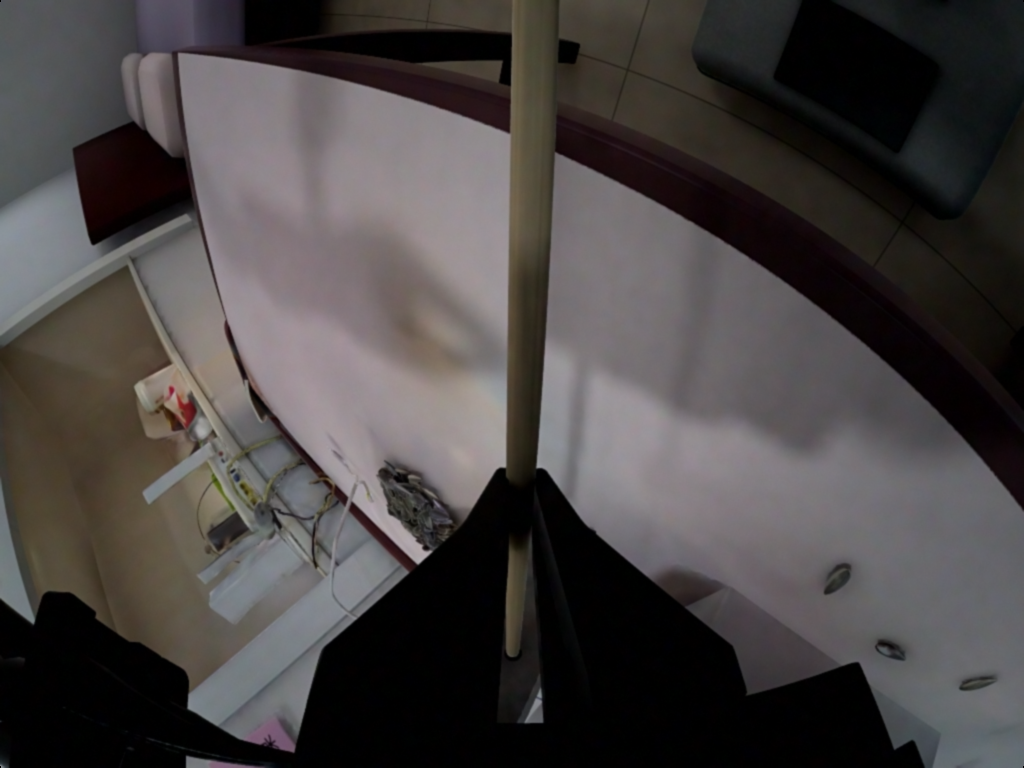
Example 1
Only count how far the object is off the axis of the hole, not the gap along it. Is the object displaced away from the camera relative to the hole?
No
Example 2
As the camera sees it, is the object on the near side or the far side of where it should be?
the near side
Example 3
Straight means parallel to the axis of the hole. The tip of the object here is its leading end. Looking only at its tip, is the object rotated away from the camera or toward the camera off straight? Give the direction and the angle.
Toward the camera, 4°
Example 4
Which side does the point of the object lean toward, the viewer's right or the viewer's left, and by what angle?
The viewer's left, 5°
